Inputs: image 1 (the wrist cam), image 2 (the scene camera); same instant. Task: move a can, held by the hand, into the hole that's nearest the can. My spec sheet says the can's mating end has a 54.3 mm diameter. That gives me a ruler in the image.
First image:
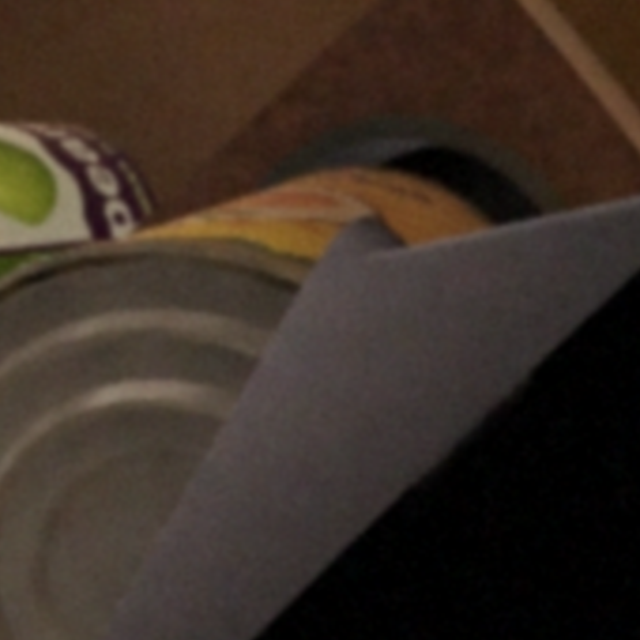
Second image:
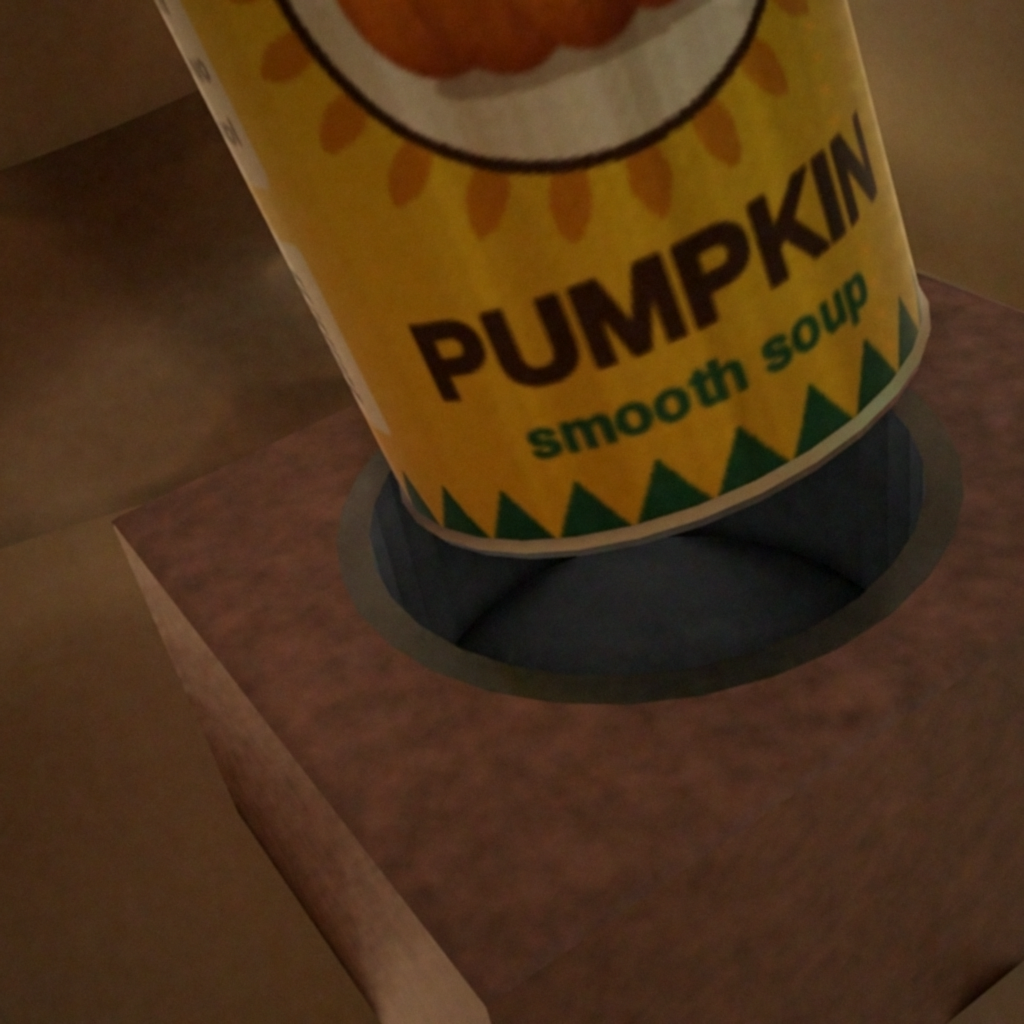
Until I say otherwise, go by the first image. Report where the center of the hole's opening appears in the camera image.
(398,326)
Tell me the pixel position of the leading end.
(361,355)
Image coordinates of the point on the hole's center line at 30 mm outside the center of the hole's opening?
(319,354)
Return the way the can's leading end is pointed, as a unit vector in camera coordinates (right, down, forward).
[0.33, -0.20, 0.92]
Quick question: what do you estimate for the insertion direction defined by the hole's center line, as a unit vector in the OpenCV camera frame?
[0.52, -0.13, 0.84]
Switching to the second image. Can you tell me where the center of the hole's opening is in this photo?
(638,483)
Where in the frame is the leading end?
(652,390)
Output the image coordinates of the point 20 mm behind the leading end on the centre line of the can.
(584,208)
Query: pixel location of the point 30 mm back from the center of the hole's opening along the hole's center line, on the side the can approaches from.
(599,211)
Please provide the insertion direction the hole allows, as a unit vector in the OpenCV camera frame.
[0.17, 0.80, 0.58]
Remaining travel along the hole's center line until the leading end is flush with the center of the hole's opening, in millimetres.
9.0 mm
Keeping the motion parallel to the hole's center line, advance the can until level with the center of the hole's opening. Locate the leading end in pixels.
(662,463)
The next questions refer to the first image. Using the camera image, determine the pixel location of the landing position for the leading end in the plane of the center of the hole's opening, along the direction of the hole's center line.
(382,346)
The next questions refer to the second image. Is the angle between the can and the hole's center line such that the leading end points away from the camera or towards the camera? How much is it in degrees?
5° towards
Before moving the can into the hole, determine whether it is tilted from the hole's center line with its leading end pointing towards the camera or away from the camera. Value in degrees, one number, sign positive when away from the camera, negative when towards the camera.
-5
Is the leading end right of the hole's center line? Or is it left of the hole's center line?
Right
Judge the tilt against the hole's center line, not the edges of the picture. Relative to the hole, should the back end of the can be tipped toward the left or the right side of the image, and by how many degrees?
Toward the right side, 12 degrees
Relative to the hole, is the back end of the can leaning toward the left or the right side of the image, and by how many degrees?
Toward the left side, 12 degrees
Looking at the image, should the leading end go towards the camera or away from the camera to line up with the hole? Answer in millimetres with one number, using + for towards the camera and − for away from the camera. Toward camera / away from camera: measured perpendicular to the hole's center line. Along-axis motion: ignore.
3.0
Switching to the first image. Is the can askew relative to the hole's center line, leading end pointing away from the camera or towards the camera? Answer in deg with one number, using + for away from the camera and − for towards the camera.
10
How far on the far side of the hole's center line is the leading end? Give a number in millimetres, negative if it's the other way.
3.5
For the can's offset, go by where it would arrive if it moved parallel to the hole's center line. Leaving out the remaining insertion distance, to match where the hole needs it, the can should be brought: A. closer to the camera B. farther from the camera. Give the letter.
A
